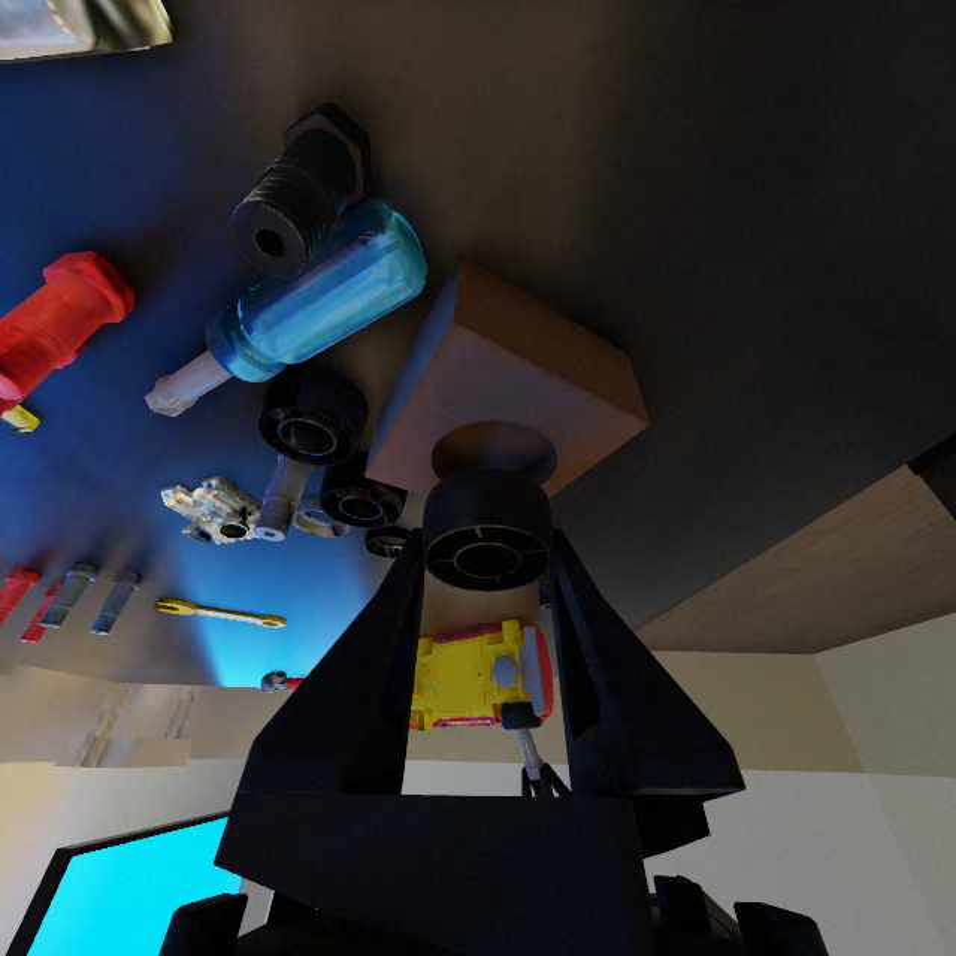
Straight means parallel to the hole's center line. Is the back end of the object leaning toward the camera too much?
Yes

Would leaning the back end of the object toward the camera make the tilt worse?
Yes

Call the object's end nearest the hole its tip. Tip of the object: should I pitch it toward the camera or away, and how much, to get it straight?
Toward, 7°

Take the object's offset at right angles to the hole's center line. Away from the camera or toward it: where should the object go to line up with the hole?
Toward it

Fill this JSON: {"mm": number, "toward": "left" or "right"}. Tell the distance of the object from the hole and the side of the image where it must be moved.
{"mm": 2.5, "toward": "right"}

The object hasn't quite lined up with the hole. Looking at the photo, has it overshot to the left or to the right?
It has overshot to the left.

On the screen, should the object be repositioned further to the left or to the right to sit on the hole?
It should be repositioned further to the right.
